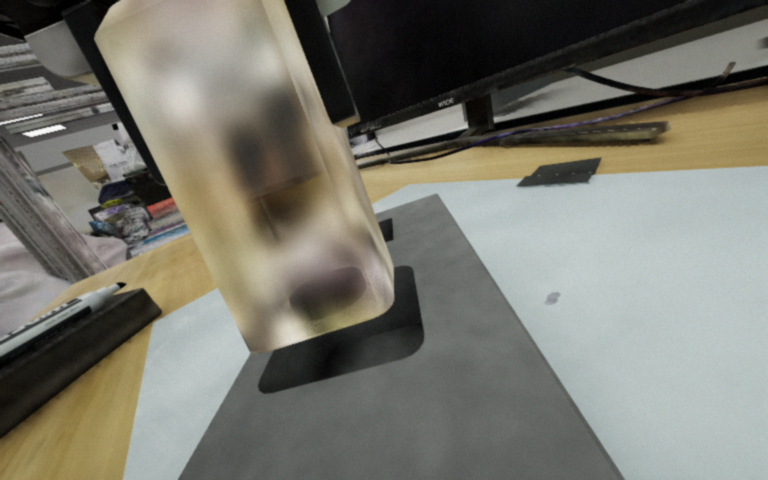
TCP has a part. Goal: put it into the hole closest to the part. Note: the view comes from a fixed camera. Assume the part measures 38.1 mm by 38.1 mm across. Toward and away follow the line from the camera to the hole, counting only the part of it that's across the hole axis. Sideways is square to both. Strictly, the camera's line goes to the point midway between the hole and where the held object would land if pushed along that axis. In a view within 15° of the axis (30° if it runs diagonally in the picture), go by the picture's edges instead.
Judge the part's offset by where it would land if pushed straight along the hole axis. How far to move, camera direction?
2 mm toward the camera.
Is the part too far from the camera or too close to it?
Too far from the camera, by 2 mm.
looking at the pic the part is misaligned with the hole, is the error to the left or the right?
to the left
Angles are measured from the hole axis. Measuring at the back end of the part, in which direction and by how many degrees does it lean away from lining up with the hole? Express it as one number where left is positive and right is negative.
-3°
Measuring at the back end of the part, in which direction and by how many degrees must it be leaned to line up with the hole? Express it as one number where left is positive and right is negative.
+3°
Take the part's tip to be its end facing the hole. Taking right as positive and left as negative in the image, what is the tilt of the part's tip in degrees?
-3°
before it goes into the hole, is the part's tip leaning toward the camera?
yes
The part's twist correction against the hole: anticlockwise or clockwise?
The twist correction is clockwise.
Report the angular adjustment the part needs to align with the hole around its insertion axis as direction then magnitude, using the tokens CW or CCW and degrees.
CW 3
